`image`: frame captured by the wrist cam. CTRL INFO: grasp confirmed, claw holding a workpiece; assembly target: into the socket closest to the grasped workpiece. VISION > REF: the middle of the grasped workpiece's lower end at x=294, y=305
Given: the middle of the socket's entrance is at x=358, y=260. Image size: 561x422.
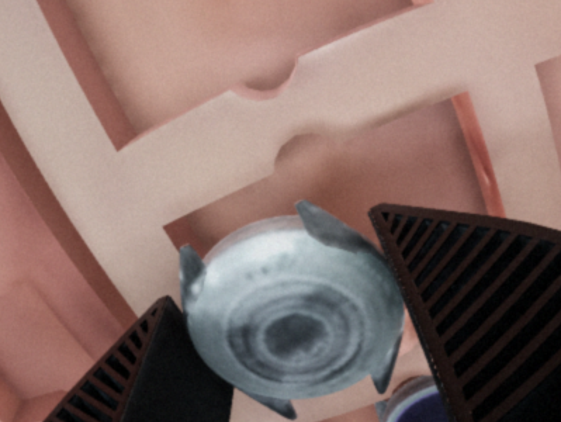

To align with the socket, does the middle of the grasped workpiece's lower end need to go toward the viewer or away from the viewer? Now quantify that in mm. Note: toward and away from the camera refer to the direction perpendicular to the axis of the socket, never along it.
Away, 5.4 mm
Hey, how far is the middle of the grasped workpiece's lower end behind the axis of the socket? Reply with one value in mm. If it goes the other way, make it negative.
-5.4
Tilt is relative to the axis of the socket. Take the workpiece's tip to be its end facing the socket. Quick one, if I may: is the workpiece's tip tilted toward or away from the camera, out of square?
Toward
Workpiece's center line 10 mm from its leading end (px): x=296, y=337
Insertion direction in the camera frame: [-0.03, -0.44, 0.90]
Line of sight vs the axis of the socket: 31°
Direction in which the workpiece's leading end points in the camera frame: [-0.04, -0.47, 0.88]
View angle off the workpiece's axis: 38°
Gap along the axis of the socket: 22.3 mm
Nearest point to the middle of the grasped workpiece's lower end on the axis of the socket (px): x=374, y=312
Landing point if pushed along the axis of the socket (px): x=292, y=252
